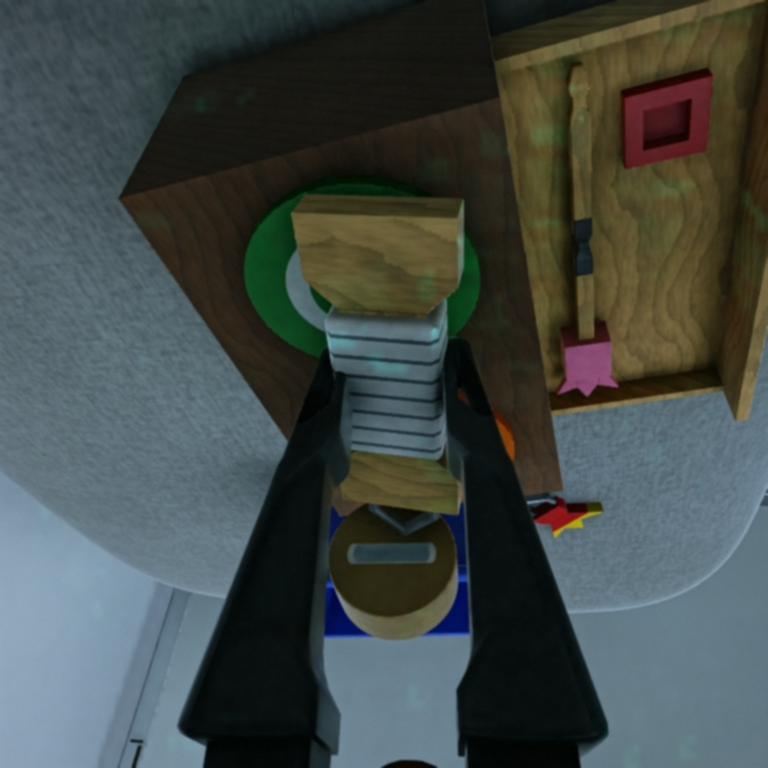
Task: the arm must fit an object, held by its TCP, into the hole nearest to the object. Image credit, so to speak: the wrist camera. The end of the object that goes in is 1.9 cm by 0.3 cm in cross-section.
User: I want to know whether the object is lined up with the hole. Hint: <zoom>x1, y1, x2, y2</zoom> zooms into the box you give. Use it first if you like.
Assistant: <zoom>250, 350, 560, 660</zoom>
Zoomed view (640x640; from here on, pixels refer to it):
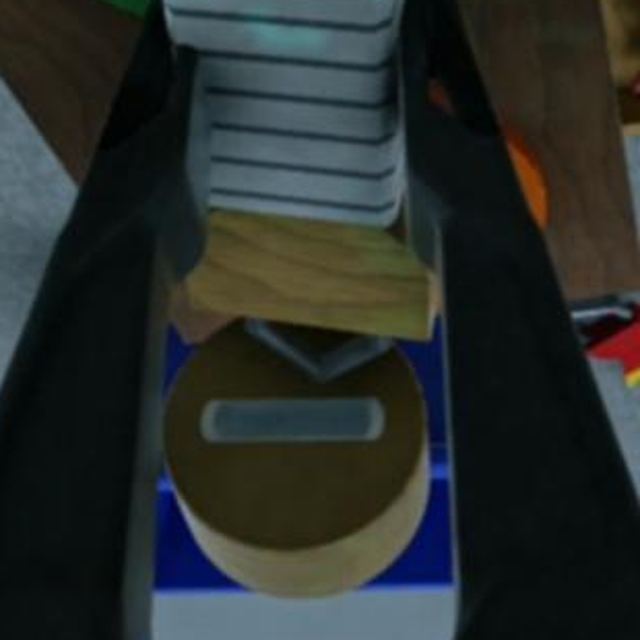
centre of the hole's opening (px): (292, 419)

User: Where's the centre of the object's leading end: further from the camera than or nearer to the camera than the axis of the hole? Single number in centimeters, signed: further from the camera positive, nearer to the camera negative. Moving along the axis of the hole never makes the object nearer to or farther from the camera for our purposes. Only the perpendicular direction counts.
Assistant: 0.43

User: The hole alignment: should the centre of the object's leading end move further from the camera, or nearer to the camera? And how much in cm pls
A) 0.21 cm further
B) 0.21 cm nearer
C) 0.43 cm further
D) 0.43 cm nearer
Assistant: D
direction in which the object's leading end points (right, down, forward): [0.08, 0.76, 0.65]
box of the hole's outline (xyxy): [212, 400, 372, 438]

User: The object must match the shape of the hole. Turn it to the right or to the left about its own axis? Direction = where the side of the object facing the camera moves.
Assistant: right

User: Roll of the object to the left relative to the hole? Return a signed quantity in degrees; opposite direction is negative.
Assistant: 10
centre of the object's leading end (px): (321, 376)
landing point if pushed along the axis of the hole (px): (322, 381)

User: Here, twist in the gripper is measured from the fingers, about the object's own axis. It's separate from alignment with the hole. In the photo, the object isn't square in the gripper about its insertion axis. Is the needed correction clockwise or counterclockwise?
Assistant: Counterclockwise

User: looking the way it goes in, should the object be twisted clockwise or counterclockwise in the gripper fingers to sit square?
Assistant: counterclockwise

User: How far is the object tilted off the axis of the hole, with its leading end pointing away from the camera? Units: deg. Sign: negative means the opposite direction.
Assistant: -9

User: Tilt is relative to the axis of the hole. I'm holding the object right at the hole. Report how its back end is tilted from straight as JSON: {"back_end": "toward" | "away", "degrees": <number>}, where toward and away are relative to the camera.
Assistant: {"back_end": "away", "degrees": 9}

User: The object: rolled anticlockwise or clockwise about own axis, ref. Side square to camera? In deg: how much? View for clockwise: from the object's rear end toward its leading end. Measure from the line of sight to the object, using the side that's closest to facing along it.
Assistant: clockwise, 16 degrees
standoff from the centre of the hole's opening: 0.14 cm

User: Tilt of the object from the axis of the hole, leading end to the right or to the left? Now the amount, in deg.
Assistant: left, 4 degrees

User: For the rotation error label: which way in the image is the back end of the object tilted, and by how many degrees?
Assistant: Right, 4°
